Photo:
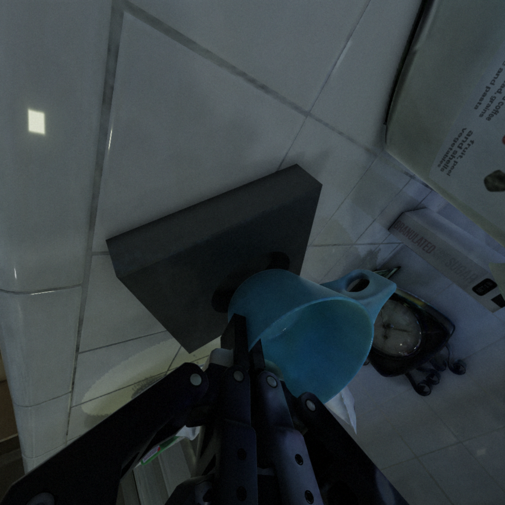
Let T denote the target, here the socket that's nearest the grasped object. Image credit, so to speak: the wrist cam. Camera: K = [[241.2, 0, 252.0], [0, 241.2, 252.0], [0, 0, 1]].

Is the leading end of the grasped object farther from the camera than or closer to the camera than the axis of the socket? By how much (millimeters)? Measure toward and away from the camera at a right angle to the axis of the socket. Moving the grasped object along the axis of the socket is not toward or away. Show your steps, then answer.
Leading end at (266,303), socket at (252,284)
Gap along the axis ≈ 19.5 mm
Pushed straight in, it lands at (254,286)
Its miss has a component of 2.0 px farther from the camera
Scale that way ≈ 0.49 px/mm
Offset = 2.0 / 0.49 = 4.1 mm
=> farther, 4.1 mm

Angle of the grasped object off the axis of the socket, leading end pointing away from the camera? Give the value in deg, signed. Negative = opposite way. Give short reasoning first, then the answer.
If it were straight, the grasped object would be seen about 70° from end-on
It's seen about 44° from end-on
Its tail end leans 70 - 44 = 26° closer to the camera, so its leading end points farther from the camera
=> +26

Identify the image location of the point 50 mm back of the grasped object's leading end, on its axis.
(297,347)

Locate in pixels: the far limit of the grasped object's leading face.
(281,325)

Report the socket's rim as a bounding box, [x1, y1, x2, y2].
[211, 251, 289, 312]

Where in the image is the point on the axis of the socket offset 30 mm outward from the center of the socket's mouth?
(272,312)

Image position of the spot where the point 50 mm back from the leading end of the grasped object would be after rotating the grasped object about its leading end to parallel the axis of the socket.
(303,358)
